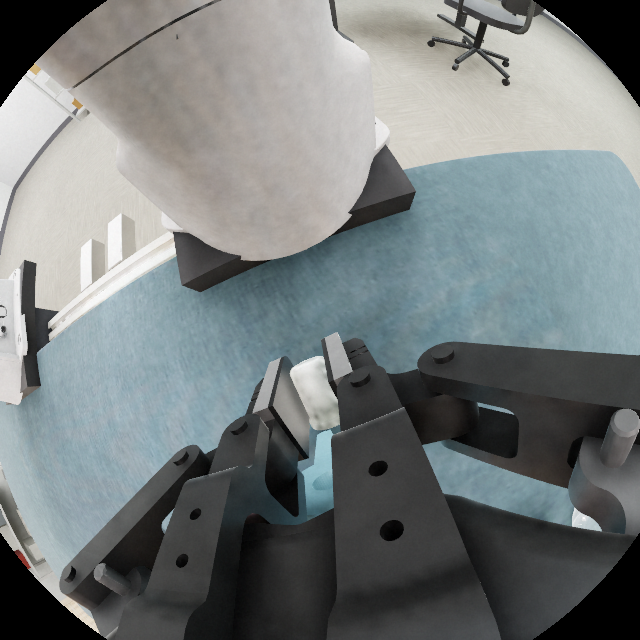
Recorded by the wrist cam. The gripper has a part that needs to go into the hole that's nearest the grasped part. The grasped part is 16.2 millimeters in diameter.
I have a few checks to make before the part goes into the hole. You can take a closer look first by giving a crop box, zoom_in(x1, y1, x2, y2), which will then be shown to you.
zoom_in(270, 320, 450, 500)
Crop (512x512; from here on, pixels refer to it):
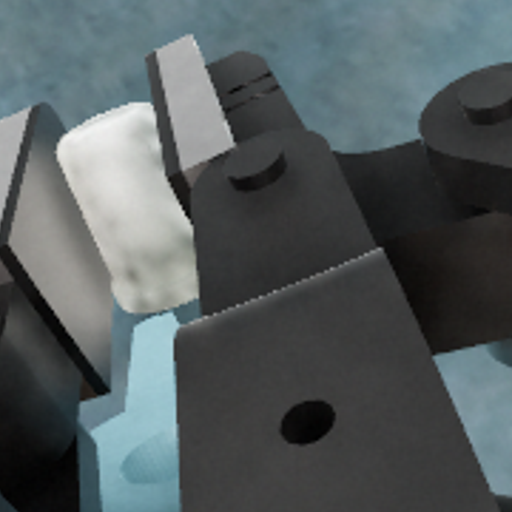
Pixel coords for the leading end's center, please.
(177,279)
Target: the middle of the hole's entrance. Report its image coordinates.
(178,448)
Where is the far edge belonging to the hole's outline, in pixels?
(170,427)
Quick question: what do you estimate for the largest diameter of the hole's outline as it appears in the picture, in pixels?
127 px
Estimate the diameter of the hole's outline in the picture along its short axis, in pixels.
50 px
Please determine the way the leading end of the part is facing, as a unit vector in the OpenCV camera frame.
[0.41, 0.91, 0.04]
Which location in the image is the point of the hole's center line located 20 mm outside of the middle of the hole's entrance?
(118,327)
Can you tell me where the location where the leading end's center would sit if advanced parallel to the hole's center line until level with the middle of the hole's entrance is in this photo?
(246,427)
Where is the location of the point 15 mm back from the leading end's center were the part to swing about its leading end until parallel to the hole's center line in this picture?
(130,175)
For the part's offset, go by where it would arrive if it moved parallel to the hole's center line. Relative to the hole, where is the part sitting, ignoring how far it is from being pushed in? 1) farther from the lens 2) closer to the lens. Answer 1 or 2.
2
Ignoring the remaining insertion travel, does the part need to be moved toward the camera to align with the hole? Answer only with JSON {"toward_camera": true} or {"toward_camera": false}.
{"toward_camera": false}
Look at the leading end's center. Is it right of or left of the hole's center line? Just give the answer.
Right
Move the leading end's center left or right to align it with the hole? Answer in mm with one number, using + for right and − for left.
-9.6
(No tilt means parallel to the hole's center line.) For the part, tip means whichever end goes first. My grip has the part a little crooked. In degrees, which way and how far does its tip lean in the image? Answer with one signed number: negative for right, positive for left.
-2°
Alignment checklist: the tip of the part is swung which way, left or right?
right
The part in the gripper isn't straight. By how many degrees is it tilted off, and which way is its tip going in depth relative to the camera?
10°, tip away from the camera
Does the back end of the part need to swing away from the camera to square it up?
Yes
